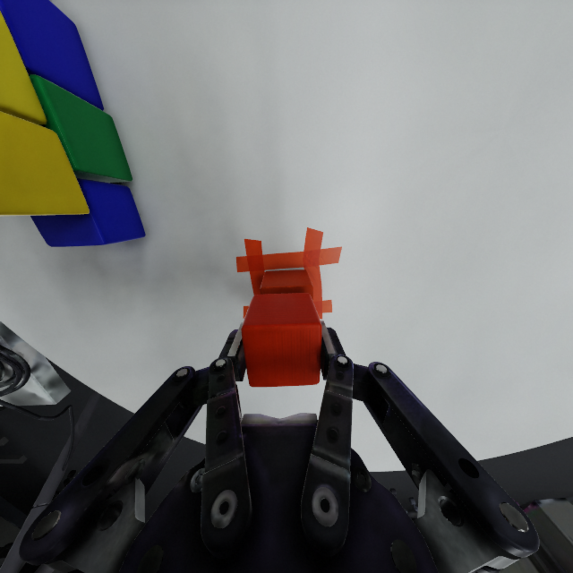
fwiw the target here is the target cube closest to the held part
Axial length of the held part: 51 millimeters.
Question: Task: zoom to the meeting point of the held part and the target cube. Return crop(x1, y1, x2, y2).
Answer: crop(190, 250, 330, 390)
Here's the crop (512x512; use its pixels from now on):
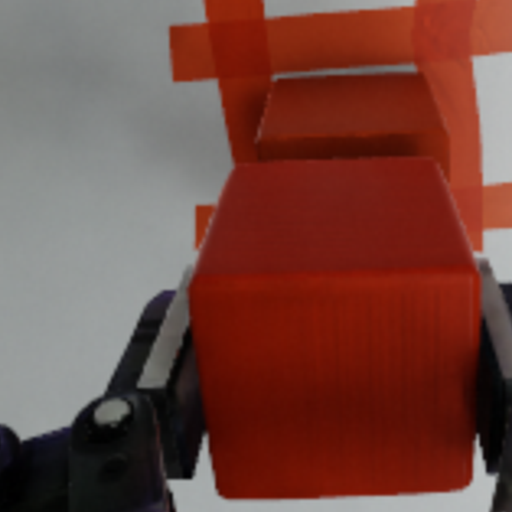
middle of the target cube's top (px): (356, 221)
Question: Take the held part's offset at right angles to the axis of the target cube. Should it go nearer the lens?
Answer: Yes
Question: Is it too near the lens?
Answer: No
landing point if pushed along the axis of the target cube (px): (339, 228)
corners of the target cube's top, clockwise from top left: (253, 138), (451, 130), (447, 294), (271, 301)
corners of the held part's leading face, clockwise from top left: (229, 160), (440, 153), (437, 330), (248, 336)
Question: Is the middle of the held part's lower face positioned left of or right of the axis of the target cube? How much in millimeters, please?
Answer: 4.4 mm left
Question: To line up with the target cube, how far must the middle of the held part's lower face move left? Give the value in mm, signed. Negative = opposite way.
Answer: -4.4
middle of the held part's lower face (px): (338, 250)
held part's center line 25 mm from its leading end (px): (337, 310)
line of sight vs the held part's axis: 30°
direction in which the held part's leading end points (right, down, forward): [-0.01, -0.35, 0.94]
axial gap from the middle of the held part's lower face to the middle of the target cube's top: 9.9 mm
